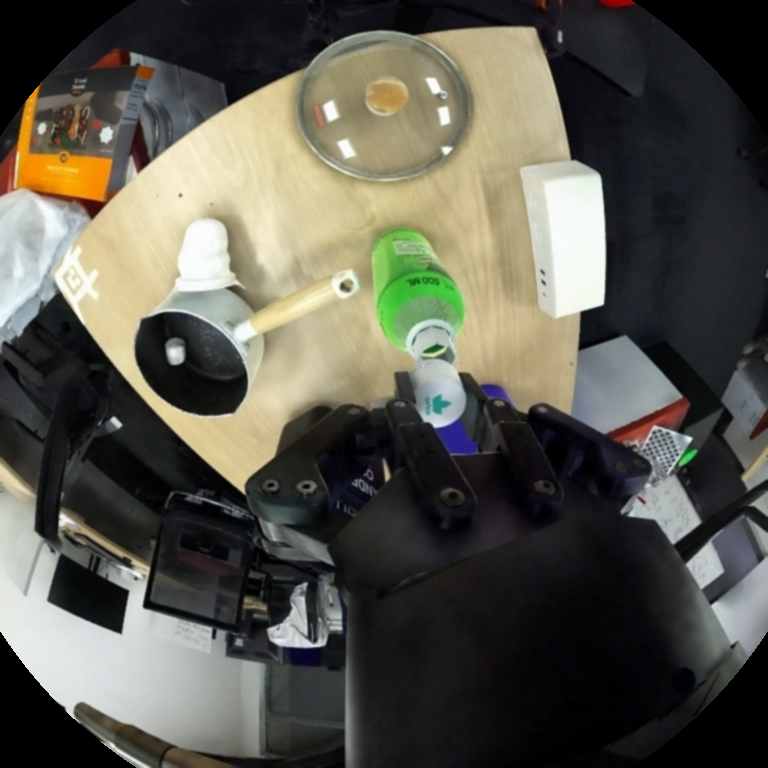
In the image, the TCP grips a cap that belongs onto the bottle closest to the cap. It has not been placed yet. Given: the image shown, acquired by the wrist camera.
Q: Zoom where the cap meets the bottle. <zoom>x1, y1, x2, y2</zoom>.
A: <zoom>350, 330, 460, 440</zoom>
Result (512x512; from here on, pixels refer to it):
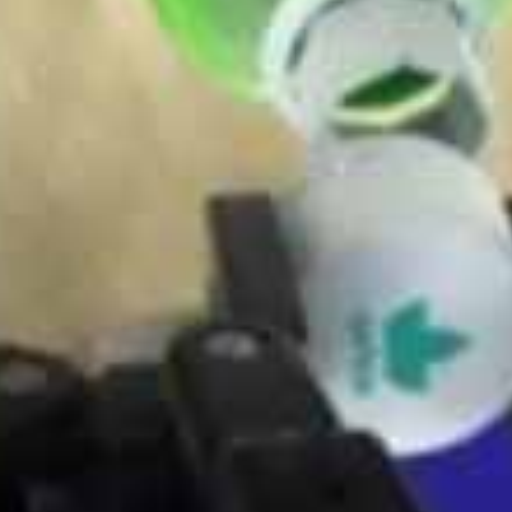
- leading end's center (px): (381, 246)
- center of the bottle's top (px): (405, 137)
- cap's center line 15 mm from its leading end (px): (401, 318)
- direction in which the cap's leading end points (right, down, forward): [-0.01, -0.52, 0.85]
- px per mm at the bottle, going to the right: 7.9
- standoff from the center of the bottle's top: 17.7 mm
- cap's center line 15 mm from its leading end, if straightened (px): (404, 335)
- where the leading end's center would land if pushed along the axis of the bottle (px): (357, 155)
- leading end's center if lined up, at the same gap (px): (433, 227)
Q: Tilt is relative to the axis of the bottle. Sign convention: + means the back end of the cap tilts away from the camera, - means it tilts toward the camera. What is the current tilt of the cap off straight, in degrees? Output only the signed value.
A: -9
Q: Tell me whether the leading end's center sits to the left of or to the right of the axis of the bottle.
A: left
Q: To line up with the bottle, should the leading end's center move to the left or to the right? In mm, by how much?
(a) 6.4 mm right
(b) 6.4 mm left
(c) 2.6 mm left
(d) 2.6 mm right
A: a
